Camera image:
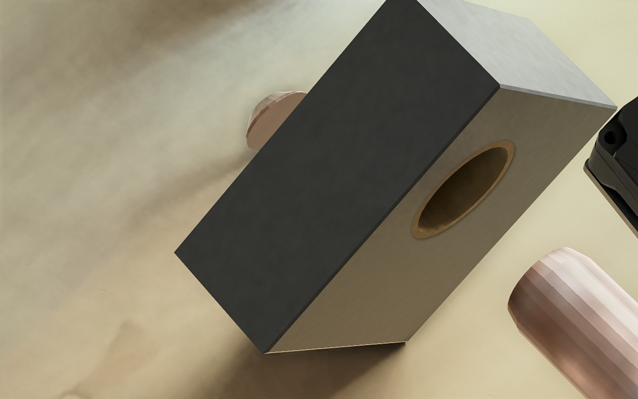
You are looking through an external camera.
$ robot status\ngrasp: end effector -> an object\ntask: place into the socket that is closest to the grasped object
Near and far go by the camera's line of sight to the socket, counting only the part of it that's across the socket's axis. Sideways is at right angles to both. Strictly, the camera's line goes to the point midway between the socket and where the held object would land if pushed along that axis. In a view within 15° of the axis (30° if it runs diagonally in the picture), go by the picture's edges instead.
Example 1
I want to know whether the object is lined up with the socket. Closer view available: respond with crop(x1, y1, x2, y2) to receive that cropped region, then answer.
crop(268, 29, 638, 399)
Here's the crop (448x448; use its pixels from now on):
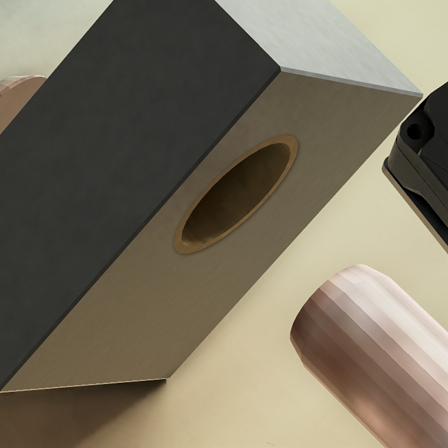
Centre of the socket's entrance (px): (236, 195)
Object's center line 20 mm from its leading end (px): (402, 374)
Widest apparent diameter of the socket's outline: 143 px
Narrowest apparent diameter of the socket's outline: 44 px
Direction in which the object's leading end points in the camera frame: [-0.62, -0.62, 0.49]
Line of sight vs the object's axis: 66.7 degrees
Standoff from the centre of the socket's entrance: 22.7 mm
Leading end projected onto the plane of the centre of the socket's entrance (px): (251, 223)
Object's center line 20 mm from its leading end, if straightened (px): (402, 381)
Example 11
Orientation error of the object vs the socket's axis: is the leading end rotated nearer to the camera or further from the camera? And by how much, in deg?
Further, 8.8 degrees
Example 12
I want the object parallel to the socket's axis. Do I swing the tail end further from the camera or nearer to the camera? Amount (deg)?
Further, 8.8 degrees
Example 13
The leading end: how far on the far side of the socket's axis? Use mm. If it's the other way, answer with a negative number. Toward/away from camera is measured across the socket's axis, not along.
19.2
